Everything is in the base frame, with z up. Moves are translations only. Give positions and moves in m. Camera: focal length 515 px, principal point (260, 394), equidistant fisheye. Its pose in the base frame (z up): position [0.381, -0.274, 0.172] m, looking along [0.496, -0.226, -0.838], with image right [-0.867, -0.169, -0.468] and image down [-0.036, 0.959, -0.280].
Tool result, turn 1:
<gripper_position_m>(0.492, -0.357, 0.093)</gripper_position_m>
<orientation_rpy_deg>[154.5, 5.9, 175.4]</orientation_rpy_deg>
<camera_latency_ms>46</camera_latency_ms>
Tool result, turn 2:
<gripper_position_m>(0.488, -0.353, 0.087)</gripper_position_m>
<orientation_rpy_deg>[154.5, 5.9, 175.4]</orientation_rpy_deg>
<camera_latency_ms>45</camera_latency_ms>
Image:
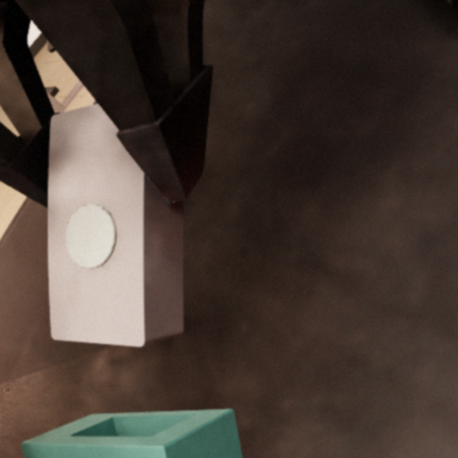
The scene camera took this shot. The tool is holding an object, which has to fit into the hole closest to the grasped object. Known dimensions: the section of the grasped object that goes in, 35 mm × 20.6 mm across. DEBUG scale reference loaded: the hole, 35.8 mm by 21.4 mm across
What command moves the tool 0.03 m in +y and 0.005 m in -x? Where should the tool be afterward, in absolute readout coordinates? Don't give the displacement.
(0.483, -0.323, 0.087)
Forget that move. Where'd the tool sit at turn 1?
(0.492, -0.357, 0.093)
